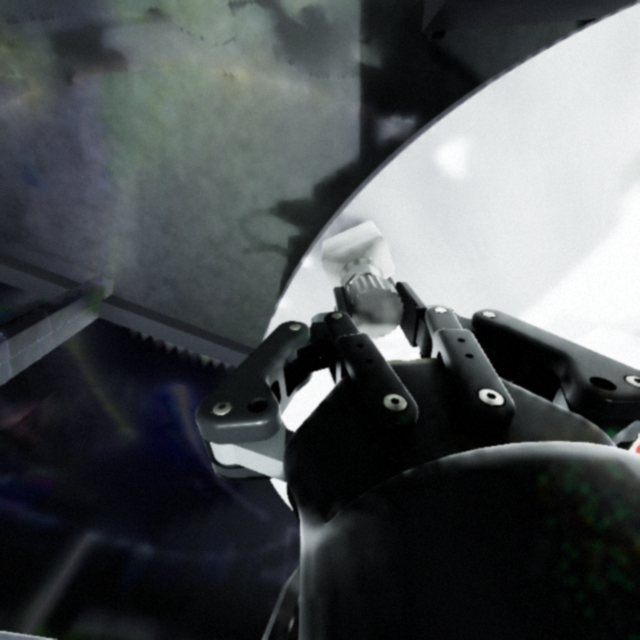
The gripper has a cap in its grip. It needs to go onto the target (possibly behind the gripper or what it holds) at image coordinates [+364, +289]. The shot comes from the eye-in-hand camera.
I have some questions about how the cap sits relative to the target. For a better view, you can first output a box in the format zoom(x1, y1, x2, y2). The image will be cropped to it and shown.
zoom(310, 220, 430, 340)
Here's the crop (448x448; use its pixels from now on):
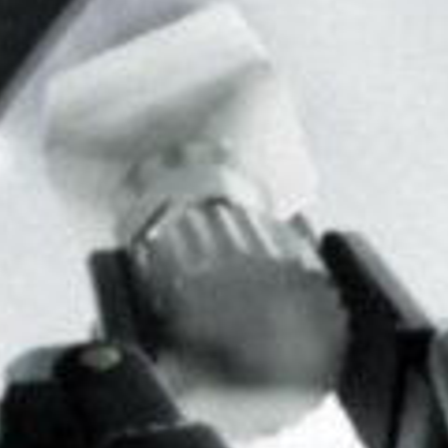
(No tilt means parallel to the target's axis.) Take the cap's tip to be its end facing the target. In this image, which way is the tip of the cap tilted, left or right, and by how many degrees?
Left, 4 degrees
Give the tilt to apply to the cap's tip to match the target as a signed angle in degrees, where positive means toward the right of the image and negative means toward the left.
+4°
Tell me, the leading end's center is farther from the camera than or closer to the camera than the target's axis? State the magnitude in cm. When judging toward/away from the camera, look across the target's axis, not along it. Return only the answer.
Closer, 0.45 cm
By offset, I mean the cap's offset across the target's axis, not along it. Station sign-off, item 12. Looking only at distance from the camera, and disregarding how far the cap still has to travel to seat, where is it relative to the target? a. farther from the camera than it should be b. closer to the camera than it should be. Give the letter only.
b
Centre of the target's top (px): (203, 259)
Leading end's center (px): (218, 300)
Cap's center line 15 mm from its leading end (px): (238, 342)
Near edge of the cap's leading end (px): (192, 208)
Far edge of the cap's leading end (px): (243, 384)
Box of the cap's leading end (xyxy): [116, 202, 321, 389]
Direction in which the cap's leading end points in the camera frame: [-0.04, -0.48, 0.88]
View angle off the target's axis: 25°
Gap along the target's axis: 2.68 cm
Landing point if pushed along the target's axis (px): (200, 236)
